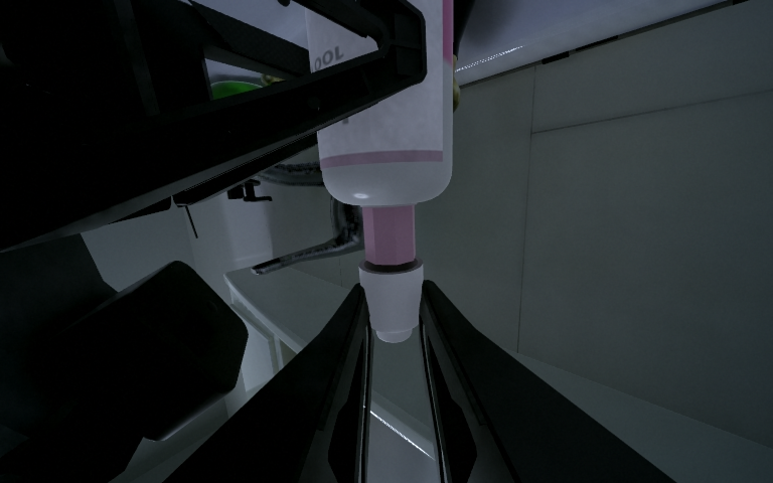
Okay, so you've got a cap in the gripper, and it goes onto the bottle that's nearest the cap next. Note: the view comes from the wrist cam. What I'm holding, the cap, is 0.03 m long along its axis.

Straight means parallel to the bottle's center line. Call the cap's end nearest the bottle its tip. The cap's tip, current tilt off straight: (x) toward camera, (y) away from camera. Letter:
x
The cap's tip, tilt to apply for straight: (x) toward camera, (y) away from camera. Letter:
y
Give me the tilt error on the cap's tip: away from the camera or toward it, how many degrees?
Toward the camera, 2°
